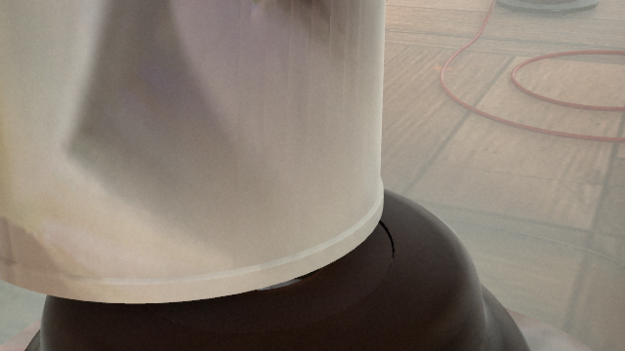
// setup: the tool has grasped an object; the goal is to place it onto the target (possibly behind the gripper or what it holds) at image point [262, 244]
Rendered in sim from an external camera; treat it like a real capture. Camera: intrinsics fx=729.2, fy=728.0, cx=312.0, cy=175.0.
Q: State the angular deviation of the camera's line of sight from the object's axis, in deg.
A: 67.4 degrees
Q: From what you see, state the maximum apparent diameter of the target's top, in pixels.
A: 314 px
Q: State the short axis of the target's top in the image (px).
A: 162 px
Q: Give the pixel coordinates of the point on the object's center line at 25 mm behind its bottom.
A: (170, 39)
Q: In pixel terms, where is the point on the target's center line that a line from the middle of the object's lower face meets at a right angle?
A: (260, 214)
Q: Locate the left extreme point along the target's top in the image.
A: (103, 263)
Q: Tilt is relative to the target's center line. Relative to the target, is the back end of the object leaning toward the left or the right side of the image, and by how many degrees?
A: Toward the right side, 2.9 degrees
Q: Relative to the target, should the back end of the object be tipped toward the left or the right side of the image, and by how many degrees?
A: Toward the left side, 2.9 degrees
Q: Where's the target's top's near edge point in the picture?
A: (282, 342)
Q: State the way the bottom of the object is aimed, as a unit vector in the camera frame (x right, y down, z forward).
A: [0.00, 0.93, 0.36]
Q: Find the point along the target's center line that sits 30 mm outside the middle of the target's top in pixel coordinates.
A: (247, 53)
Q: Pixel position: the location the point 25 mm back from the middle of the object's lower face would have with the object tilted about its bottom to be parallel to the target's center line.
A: (161, 43)
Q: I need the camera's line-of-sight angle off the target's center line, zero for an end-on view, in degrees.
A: 59.2 degrees
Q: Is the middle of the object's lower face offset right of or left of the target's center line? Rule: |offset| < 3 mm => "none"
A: left
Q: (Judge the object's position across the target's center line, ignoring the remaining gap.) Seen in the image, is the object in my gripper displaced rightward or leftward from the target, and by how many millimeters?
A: Leftward, 12 mm
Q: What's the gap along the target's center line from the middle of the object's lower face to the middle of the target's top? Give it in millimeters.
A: 5 mm
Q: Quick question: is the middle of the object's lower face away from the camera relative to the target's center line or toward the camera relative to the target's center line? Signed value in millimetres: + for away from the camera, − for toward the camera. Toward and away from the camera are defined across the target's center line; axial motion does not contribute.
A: +8
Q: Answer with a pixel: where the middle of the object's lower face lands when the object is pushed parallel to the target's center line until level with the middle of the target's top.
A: (186, 227)
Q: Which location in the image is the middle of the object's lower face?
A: (182, 198)
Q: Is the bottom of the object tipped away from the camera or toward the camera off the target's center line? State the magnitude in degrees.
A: toward, 4.1 degrees
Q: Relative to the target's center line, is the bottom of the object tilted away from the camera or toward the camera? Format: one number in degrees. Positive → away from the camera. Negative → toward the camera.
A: -4.1
